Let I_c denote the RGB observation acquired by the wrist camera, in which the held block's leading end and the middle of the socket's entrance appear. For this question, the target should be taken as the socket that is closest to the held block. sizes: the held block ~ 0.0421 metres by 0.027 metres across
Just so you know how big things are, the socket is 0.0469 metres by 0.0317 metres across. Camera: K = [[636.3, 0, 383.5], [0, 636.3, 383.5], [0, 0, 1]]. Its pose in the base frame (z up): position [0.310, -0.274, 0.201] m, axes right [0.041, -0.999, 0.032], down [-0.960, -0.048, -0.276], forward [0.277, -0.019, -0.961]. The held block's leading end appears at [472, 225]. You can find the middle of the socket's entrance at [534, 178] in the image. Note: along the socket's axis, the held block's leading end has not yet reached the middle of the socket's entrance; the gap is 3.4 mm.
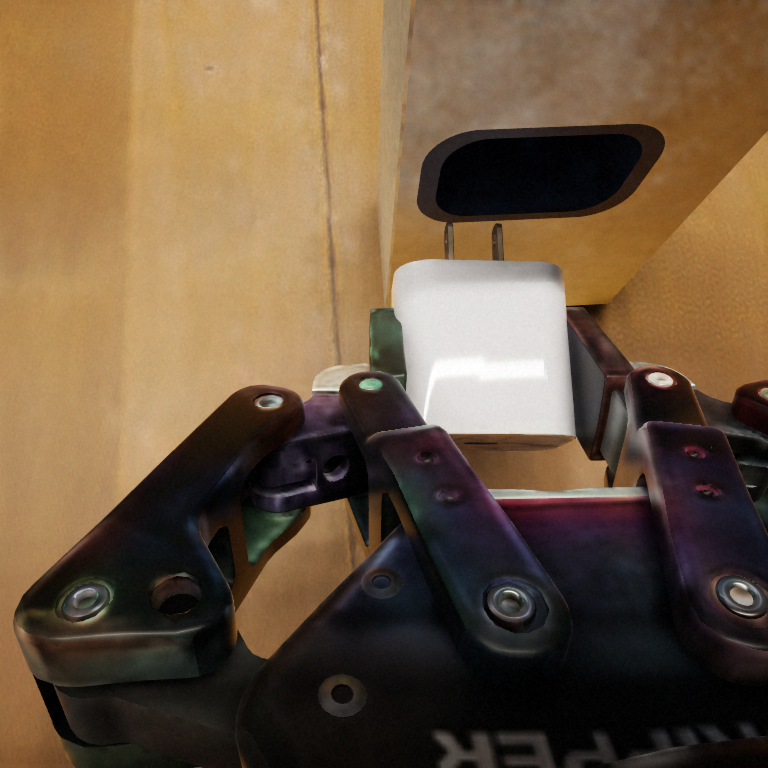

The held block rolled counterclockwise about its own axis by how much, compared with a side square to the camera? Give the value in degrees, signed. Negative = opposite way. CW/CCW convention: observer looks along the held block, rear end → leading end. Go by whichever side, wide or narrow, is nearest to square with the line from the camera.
-12

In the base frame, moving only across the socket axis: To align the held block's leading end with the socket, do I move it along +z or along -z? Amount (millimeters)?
+z, 15 mm

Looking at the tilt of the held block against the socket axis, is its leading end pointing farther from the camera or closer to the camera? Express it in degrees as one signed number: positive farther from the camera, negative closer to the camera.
-1

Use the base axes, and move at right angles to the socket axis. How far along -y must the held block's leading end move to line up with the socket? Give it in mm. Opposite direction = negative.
13

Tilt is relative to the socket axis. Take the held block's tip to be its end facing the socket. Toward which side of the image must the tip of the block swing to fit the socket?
Left

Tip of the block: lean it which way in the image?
Left

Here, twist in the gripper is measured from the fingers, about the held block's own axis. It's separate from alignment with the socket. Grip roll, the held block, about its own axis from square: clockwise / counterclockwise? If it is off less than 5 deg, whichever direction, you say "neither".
neither

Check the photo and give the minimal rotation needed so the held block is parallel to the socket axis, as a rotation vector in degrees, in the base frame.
[0, 2, 4]

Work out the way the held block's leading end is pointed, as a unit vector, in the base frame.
[1.00, 0.04, 0.03]

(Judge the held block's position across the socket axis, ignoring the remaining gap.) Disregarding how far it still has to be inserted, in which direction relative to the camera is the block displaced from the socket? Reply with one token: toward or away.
away

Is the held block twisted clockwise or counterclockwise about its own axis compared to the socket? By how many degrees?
Clockwise, 1 deg
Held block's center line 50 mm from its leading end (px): [479, 412]
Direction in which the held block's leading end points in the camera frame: [0.00, -0.97, 0.24]
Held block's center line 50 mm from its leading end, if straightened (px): [494, 410]
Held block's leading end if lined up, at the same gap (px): [536, 191]
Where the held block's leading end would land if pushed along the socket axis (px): [471, 213]
